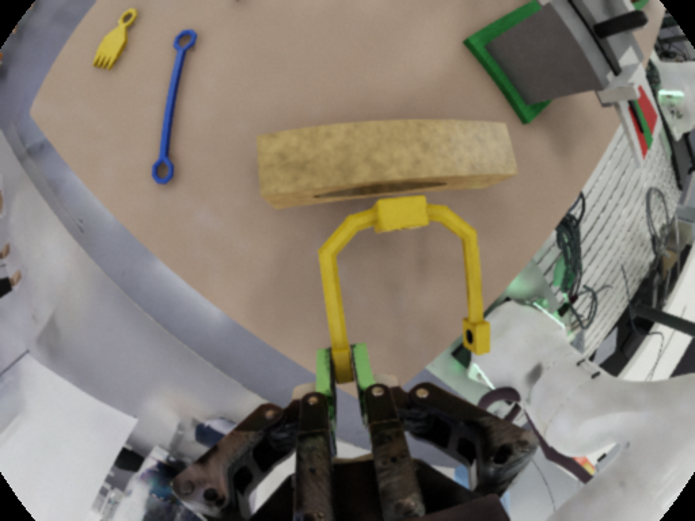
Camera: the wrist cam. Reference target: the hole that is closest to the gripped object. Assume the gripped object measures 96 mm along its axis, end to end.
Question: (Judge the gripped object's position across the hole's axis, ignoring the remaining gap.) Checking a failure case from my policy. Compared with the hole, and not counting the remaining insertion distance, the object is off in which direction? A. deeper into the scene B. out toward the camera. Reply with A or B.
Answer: B
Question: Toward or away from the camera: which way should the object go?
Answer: Away from the camera
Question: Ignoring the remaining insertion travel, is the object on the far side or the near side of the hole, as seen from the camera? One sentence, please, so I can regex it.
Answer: It is on the near side.
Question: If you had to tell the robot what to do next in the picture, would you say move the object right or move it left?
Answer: I'd say move it left.
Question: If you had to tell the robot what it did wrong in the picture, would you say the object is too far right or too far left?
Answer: I'd say it's too far right.
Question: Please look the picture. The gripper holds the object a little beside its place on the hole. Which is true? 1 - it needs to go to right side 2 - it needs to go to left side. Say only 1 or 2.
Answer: 2
